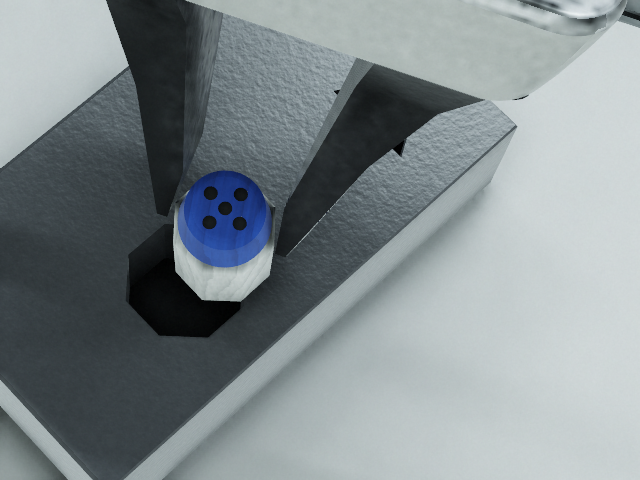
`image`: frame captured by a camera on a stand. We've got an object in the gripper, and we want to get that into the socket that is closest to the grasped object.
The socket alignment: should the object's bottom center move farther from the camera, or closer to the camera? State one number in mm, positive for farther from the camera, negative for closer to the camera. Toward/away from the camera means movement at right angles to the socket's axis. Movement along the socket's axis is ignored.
-6.1

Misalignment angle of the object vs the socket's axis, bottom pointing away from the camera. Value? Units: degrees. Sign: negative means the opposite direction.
+7

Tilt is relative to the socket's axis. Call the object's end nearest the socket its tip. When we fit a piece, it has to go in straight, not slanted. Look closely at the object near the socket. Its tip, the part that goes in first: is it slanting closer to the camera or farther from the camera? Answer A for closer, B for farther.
B

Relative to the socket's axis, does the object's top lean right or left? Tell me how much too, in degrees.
1° left

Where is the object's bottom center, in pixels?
x=223, y=256

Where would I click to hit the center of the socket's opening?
x=186, y=280

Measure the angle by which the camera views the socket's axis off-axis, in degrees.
19

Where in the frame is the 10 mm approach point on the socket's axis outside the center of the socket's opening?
x=186, y=266

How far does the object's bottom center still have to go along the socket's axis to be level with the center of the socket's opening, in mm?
1.6 mm

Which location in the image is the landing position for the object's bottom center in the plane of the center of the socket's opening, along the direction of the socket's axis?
x=223, y=258

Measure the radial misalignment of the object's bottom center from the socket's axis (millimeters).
10.3

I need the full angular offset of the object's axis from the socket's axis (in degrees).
7
